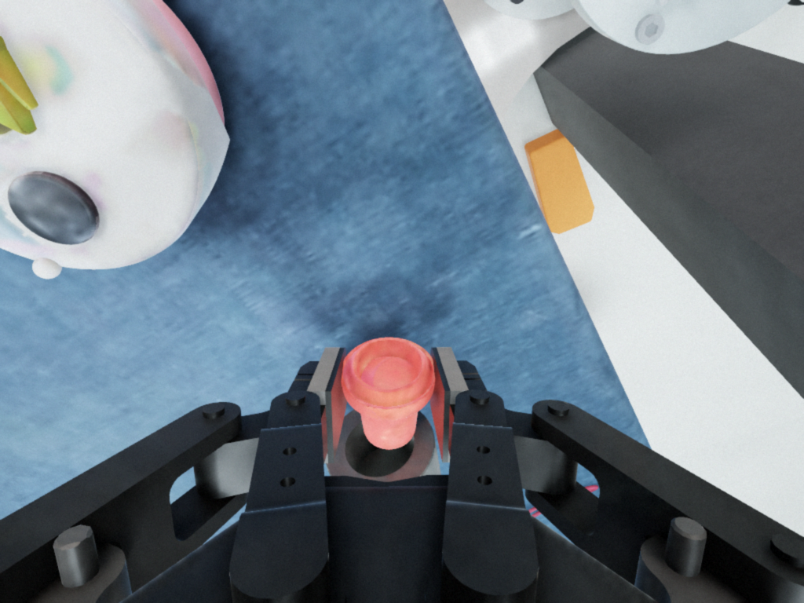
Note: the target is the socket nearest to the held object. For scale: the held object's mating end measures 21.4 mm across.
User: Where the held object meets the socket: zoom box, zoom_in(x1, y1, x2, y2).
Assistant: zoom_in(310, 320, 490, 500)
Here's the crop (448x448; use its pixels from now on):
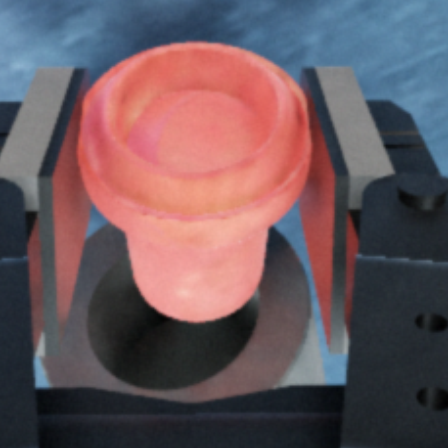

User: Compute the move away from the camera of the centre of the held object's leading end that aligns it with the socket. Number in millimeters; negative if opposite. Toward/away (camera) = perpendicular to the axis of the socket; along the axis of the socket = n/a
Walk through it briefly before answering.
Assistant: Leading end at (198, 271), socket at (172, 308)
Gap along the axis ≈ 3.2 mm
Pushed straight in, it lands at (201, 283)
Its miss has a component of 14.1 px away from the camera
Scale that way ≈ 5.7 px/mm
Offset = 14.1 / 5.7 = 2.5 mm
So: -2.5

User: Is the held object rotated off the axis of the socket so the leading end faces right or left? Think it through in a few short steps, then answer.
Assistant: Leading end at (198, 271)
30 mm back along its center line: (194, 135)
If it were straight, that would be at (160, 137)
The difference has a component of 33.4 px right
At about 7.63 px/mm, that's 33.4 / 7.63 = 4.4 mm
Its tail end leans asin(4.4 / 30) = 8° that way, so its leading end points left
So: left
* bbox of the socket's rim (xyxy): [87, 235, 259, 390]
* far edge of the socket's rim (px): (153, 240)
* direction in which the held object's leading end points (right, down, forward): [0.00, 0.78, 0.63]
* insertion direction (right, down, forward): [0.15, 0.76, 0.63]
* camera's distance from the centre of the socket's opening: 17.4 cm
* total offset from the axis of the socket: 5.7 mm
